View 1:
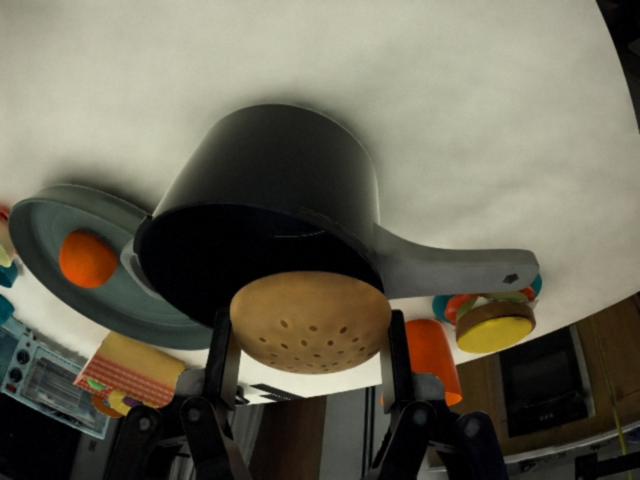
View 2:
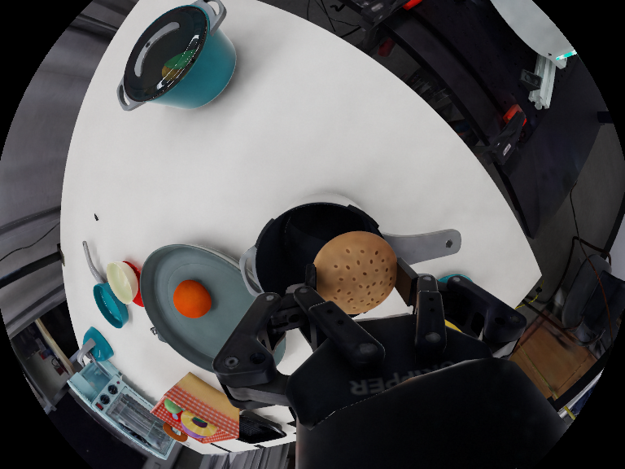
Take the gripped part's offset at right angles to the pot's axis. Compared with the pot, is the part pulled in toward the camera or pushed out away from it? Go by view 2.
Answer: Pulled in
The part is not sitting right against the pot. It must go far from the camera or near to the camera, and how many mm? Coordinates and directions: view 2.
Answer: Far from the camera, by 2.5 mm.
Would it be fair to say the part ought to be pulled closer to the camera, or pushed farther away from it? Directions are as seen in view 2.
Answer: pushed
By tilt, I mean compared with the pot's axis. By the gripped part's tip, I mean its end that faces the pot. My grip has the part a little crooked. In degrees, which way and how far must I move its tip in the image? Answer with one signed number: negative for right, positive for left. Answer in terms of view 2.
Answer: -4°
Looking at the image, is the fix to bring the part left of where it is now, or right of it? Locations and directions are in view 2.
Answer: The fix is to bring it left.
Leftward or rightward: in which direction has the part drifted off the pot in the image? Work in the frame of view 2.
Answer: Rightward
